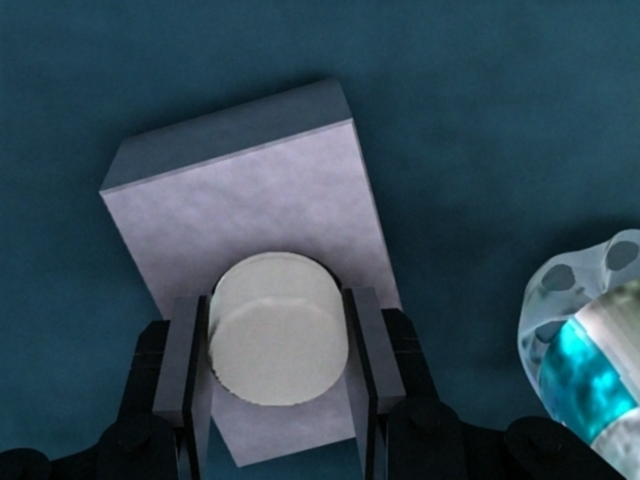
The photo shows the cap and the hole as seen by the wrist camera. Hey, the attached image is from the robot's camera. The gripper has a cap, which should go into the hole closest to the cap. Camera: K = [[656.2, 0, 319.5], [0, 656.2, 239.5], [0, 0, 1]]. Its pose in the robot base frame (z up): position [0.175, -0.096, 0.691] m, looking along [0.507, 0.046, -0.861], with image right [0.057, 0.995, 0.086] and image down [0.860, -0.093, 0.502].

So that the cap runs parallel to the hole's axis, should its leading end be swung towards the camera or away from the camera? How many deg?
0°
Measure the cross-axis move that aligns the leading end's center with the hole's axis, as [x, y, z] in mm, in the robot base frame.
[2.1, 0.2, 0.0]
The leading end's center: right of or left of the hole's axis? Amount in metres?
0.0003 m left
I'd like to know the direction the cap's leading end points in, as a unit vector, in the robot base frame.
[0.00, 0.01, -1.00]
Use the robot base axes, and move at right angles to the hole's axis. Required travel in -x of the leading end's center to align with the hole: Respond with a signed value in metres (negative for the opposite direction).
-0.0021
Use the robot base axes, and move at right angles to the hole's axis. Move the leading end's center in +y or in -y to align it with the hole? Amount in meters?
0.0002 m +y
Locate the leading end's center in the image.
x=276, y=305
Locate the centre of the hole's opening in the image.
x=278, y=310
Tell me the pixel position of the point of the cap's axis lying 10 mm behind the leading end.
x=277, y=331
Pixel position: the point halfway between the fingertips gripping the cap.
x=278, y=341
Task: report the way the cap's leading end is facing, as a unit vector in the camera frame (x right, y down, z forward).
[-0.08, -0.50, 0.86]
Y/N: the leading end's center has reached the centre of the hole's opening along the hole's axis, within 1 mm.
yes
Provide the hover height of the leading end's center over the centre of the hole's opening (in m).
0.0006
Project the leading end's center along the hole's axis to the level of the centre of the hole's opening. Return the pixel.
x=276, y=303
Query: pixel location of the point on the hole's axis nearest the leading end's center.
x=278, y=312
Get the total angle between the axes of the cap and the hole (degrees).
1
